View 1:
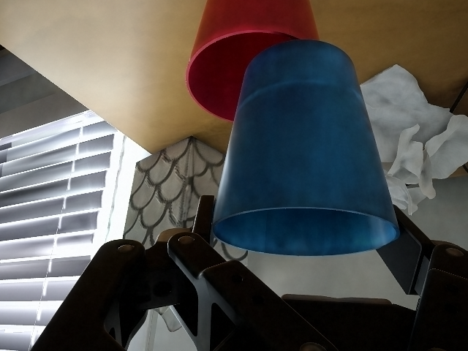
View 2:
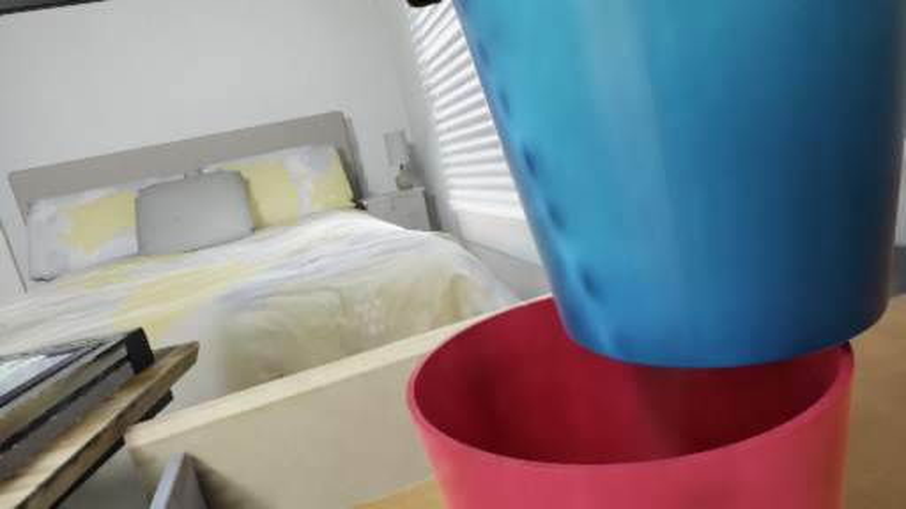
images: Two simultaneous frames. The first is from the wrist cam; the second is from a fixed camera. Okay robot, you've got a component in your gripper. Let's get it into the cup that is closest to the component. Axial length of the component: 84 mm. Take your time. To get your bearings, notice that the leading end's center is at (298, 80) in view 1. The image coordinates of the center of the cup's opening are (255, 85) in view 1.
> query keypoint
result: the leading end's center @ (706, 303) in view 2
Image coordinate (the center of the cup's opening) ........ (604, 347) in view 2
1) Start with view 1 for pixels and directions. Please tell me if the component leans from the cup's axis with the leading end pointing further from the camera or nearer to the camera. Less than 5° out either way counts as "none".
none

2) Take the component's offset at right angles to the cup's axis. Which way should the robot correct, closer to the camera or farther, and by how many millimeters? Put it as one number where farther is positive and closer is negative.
+5.9 mm

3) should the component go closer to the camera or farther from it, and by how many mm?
farther from the camera, 5.9 mm

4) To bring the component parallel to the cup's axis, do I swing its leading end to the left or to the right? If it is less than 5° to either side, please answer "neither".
neither

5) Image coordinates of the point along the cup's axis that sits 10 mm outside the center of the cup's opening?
(255, 100)

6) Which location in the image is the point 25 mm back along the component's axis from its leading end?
(298, 120)

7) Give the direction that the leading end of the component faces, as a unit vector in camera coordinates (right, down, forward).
[0.06, -0.91, 0.41]

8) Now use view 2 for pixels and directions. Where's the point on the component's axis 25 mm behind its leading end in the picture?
(689, 180)

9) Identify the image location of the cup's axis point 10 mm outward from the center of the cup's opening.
(596, 297)

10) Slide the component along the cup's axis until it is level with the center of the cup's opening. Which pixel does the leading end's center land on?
(708, 314)

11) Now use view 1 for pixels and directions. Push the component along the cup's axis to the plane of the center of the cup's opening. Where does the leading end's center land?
(297, 76)

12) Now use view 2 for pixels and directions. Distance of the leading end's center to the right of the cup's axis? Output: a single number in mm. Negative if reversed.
19.7

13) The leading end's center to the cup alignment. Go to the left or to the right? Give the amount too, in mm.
19.7 mm left
